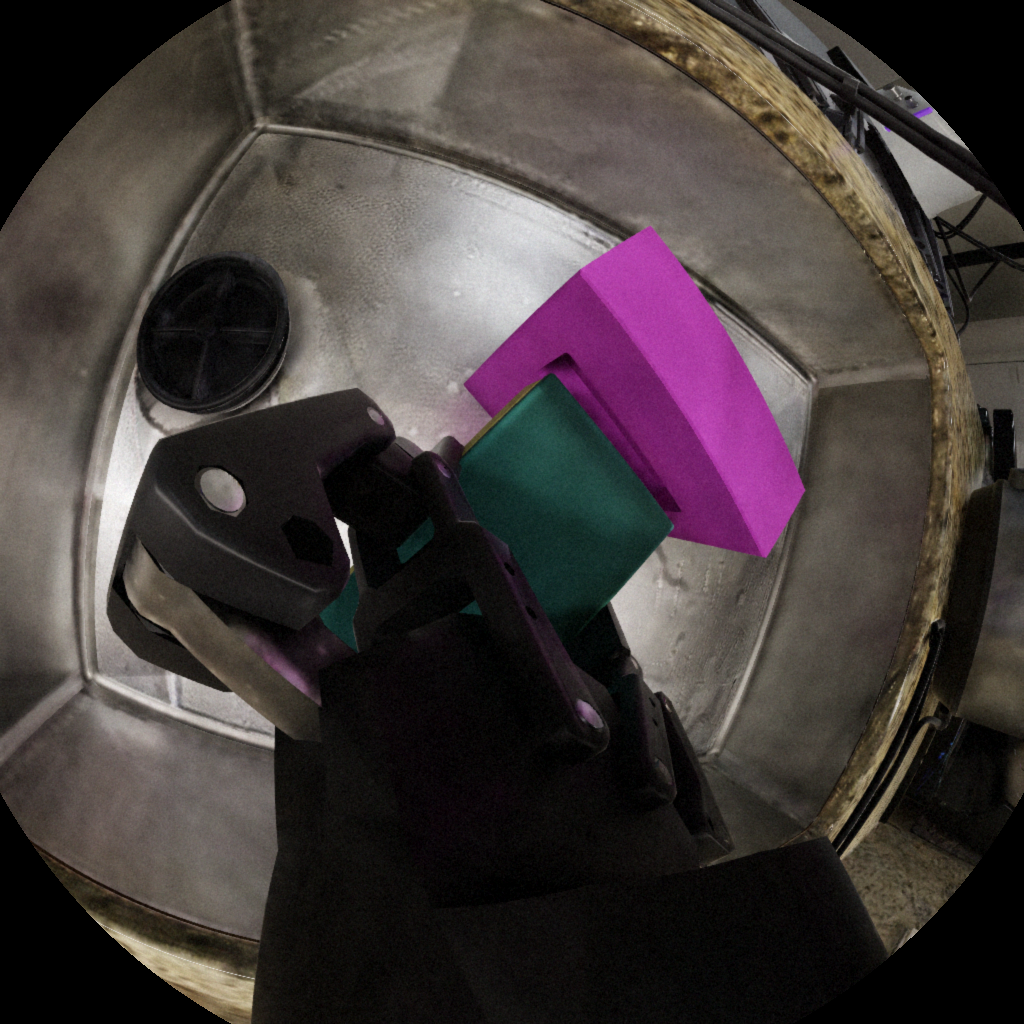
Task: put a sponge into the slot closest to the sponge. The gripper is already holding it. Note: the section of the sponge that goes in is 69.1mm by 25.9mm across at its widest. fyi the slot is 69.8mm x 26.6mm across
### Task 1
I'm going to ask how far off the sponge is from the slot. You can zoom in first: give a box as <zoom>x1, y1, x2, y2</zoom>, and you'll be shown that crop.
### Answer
<zoom>460, 250, 760, 550</zoom>
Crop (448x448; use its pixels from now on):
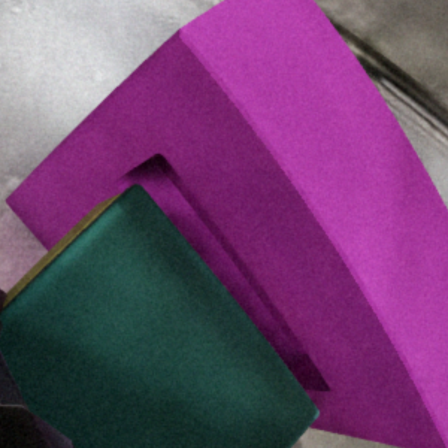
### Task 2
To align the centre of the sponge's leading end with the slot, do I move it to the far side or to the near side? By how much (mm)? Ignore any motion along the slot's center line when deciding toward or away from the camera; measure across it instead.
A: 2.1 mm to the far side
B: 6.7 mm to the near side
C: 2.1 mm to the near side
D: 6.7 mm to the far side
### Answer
A
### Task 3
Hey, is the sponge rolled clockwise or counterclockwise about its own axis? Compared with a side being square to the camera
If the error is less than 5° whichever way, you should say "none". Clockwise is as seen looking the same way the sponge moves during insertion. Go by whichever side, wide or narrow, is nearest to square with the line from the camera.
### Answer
clockwise
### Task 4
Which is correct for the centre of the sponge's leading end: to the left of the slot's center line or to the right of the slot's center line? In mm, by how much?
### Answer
1.3 mm right
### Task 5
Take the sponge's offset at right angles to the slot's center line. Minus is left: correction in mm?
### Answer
-1.3 mm
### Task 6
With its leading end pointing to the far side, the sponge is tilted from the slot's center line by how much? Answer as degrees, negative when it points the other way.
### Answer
-6
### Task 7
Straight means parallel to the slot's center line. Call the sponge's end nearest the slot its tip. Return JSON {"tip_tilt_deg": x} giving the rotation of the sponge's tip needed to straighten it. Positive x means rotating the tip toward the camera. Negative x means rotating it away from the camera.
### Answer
{"tip_tilt_deg": -6}
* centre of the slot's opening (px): (225, 284)
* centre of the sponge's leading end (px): (215, 302)
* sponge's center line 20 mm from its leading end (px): (158, 364)
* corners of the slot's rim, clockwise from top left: (112, 181), (159, 151), (334, 393), (270, 385)
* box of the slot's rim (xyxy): [112, 151, 334, 393]
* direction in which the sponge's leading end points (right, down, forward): [0.69, -0.72, 0.07]
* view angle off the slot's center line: 63°
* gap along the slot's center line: 6.3 mm
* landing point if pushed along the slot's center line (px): (232, 285)
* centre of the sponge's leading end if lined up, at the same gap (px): (209, 301)
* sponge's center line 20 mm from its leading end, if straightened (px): (158, 361)
